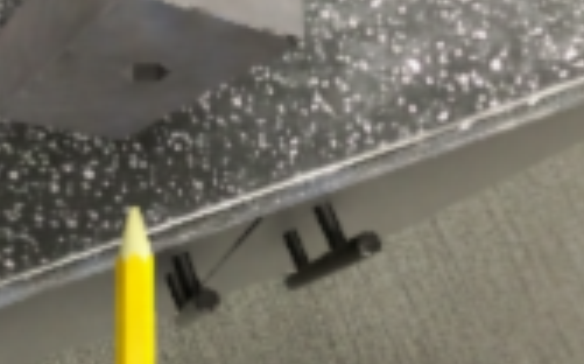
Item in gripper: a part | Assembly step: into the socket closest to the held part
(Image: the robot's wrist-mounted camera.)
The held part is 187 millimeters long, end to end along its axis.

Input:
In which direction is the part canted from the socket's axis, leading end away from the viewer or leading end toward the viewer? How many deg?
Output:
Toward, 2°
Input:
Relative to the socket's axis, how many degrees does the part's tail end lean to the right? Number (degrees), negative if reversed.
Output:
0
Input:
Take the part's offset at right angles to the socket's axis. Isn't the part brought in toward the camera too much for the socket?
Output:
Yes
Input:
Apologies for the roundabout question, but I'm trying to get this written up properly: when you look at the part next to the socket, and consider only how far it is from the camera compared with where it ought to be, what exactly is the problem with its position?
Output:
It's too close to the camera
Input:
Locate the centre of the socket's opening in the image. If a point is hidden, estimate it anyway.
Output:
(145,72)
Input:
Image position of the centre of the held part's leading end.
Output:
(134,205)
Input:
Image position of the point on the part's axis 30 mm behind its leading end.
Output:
(134,357)
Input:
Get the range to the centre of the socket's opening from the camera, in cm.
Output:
15.2 cm
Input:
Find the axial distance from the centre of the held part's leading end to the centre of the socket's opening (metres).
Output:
0.031 m
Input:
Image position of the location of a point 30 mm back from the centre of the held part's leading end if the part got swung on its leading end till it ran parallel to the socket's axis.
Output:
(135,357)
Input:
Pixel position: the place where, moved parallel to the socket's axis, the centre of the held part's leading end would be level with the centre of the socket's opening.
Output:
(134,65)
